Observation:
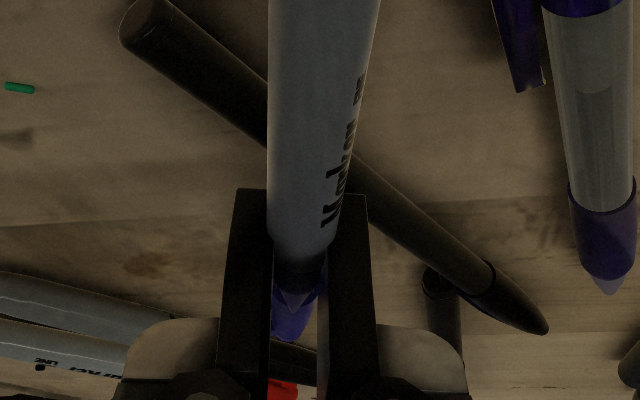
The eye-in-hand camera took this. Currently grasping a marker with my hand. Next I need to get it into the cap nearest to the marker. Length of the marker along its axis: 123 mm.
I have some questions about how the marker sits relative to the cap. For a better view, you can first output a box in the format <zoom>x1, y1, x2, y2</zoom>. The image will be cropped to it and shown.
<zoom>180, 210, 370, 400</zoom>
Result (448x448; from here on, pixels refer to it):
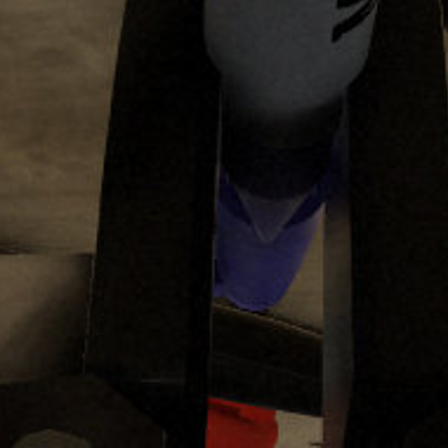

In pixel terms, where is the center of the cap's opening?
x=272, y=170

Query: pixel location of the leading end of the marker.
x=266, y=239

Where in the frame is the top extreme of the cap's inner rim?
x=273, y=124

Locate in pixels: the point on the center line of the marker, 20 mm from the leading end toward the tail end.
x=276, y=146

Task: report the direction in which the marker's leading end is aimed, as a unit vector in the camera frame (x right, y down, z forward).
[-0.07, 0.50, 0.86]

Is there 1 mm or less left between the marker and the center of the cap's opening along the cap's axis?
no

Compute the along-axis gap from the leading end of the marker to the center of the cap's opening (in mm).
11.6

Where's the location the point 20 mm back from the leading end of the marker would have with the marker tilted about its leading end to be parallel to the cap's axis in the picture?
x=277, y=177

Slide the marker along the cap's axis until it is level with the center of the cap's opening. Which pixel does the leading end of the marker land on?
x=261, y=267

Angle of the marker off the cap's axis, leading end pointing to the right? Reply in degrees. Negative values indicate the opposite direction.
0

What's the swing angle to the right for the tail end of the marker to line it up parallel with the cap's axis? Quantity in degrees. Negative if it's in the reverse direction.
0

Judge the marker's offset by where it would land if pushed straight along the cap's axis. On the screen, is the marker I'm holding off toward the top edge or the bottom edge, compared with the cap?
bottom

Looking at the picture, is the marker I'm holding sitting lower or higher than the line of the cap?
lower

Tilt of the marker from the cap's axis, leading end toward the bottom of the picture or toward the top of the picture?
down

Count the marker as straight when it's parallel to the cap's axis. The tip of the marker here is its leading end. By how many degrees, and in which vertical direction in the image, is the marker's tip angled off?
7° down
